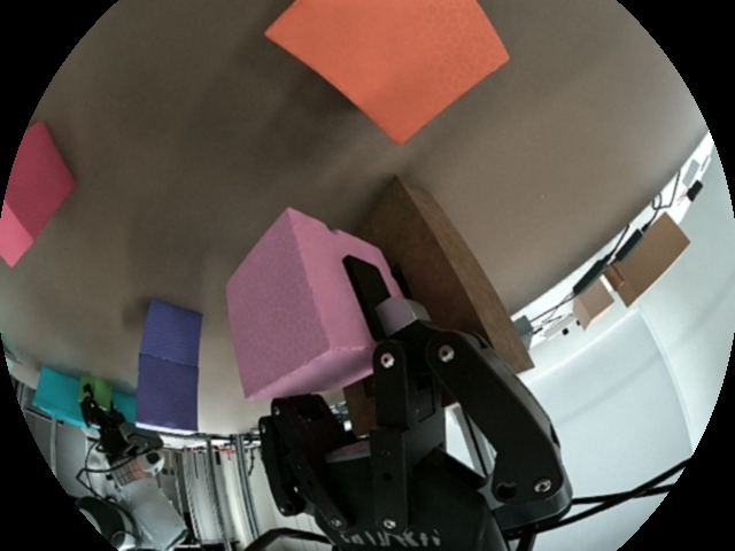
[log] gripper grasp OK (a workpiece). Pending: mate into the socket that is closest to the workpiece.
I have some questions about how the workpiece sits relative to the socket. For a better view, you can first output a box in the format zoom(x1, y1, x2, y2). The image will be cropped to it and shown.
zoom(160, 160, 490, 490)
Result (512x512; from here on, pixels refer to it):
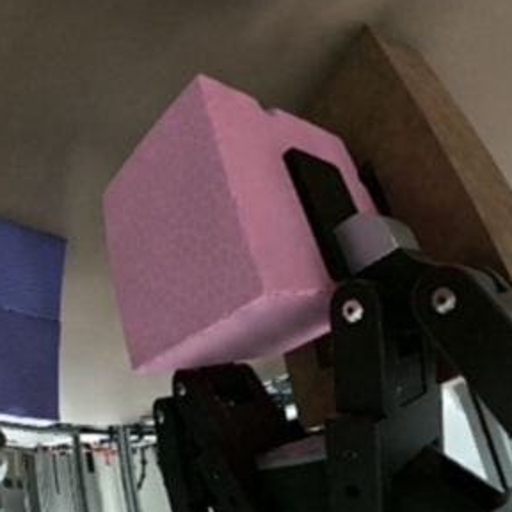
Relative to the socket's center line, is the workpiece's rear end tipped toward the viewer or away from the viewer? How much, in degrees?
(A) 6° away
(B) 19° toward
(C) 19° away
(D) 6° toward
B
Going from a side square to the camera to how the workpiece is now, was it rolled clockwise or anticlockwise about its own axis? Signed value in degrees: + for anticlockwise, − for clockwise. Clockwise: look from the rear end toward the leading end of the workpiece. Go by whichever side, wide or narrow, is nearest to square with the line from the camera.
+32
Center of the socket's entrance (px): (344, 270)
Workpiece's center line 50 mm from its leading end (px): (199, 239)
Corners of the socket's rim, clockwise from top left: (368, 156), (430, 310), (321, 371), (289, 242)
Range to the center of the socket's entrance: 14.9 cm
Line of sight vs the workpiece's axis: 37°
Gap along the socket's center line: 13.4 mm
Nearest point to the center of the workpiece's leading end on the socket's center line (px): (315, 268)
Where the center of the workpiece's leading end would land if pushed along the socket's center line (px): (340, 252)
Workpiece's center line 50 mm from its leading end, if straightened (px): (174, 233)
